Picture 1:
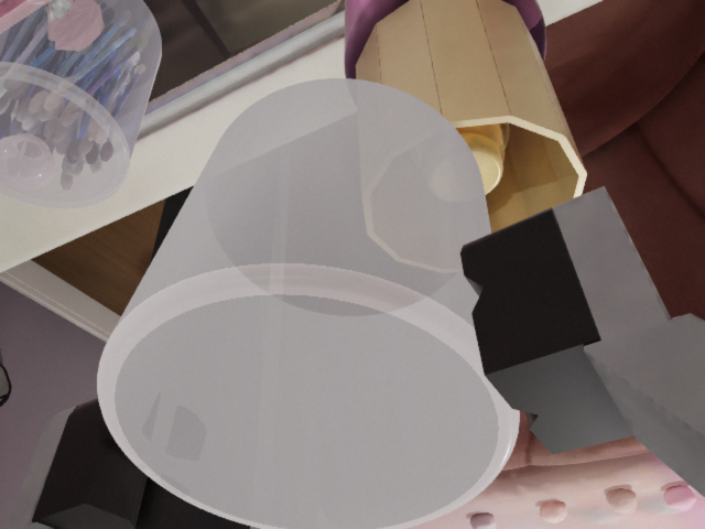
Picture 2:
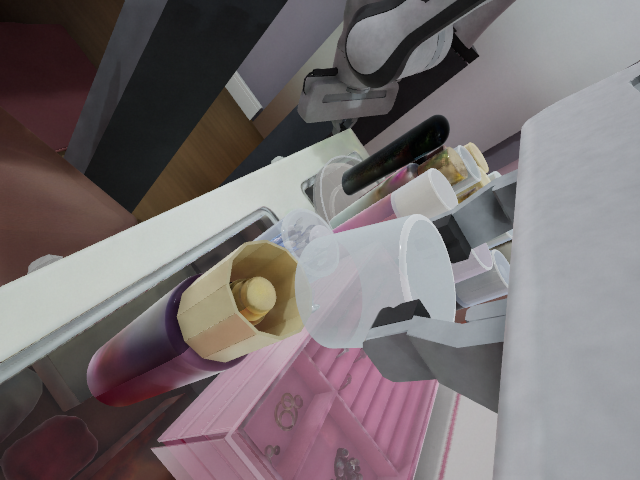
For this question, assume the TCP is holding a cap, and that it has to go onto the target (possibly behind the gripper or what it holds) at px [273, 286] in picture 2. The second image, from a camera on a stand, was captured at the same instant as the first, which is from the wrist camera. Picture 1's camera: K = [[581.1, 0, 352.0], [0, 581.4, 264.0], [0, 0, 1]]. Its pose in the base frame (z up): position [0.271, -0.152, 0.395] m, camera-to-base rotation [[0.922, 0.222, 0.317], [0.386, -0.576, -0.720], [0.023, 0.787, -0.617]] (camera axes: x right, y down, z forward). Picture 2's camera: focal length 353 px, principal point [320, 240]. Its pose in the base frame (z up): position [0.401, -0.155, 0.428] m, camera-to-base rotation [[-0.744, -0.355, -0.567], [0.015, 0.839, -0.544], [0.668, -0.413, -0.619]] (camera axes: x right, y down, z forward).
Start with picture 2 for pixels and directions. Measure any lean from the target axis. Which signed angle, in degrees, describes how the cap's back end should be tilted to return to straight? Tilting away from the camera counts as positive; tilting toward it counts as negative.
-2°
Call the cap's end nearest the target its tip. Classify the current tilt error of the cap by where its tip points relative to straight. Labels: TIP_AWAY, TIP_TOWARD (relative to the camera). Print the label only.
TIP_TOWARD
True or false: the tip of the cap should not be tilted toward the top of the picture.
True
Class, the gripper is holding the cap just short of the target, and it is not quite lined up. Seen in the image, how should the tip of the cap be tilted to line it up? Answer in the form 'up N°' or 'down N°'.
down 14°
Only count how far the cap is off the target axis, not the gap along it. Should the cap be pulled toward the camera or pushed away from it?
pulled
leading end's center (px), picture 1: [343, 214]
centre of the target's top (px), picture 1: [471, 206]
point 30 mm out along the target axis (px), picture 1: [498, 339]
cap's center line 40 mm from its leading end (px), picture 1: [316, 394]
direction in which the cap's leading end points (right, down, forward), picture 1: [0.07, -0.62, 0.78]
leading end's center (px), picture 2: [332, 290]
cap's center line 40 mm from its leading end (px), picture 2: [417, 279]
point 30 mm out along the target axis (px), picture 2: [322, 259]
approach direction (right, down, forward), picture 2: [-0.67, 0.41, 0.62]
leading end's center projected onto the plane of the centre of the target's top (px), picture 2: [319, 296]
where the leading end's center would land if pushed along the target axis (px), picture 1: [343, 181]
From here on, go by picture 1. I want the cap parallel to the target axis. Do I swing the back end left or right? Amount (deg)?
right, 3°
